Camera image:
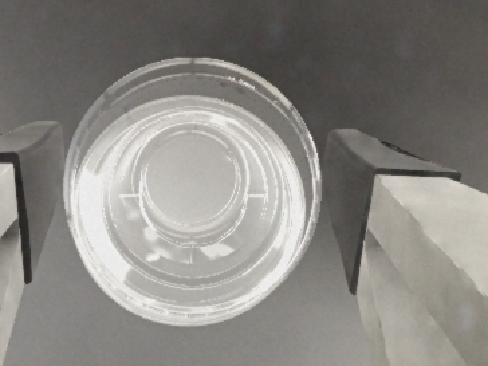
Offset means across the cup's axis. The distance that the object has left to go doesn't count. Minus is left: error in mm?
0.9 mm
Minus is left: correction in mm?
-0.9 mm
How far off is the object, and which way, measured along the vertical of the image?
5.2 mm toward the top
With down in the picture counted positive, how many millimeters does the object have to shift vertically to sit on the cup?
5.2 mm
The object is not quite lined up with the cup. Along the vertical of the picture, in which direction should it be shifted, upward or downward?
Downward
